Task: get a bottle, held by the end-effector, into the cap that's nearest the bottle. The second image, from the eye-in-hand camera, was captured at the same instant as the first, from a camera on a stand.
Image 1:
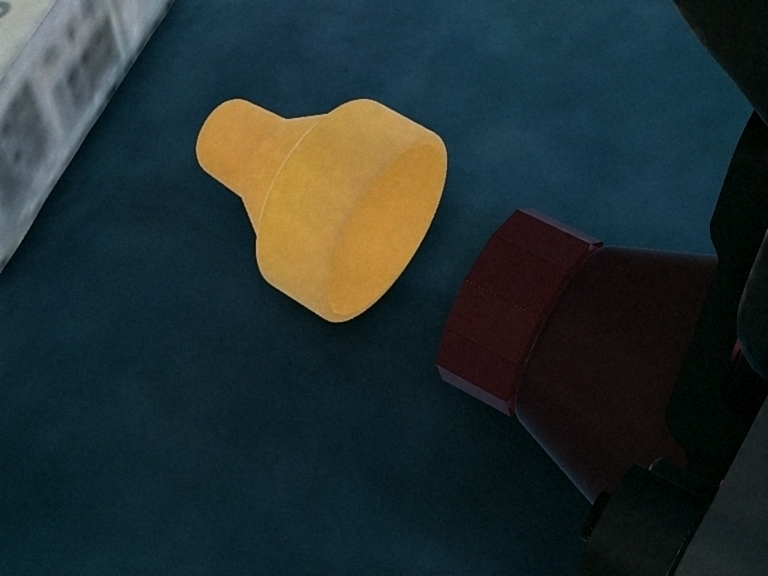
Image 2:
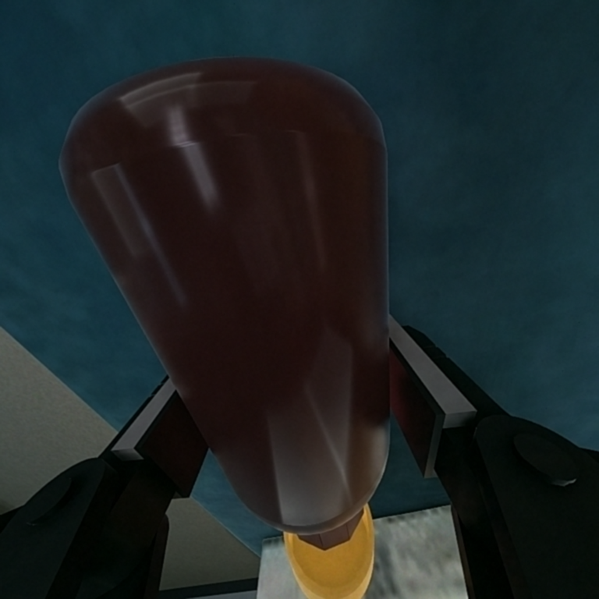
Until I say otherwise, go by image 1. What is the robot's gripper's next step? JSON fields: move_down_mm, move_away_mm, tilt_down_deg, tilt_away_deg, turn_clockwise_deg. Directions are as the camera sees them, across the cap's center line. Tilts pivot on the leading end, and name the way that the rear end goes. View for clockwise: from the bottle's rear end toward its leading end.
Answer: {"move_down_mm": -0.7, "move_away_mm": -1.4, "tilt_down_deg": 3, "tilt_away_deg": 0, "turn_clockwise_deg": 0}
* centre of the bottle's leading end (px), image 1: (487, 293)
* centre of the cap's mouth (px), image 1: (387, 231)
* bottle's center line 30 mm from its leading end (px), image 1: (627, 365)
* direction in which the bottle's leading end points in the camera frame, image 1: [-0.83, -0.44, 0.34]
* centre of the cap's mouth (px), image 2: (326, 516)
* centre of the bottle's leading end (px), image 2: (321, 483)
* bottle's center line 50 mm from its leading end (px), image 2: (302, 404)
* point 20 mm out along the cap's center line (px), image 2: (323, 492)
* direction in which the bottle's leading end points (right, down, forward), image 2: [0.18, 0.92, 0.36]
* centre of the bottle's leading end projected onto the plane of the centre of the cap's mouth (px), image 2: (326, 511)
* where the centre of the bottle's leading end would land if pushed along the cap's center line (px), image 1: (387, 235)

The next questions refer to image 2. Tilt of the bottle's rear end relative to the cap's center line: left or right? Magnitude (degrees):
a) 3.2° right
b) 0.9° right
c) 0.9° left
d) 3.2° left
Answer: d

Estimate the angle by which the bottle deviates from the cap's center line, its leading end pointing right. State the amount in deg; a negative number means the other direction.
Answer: +3.2
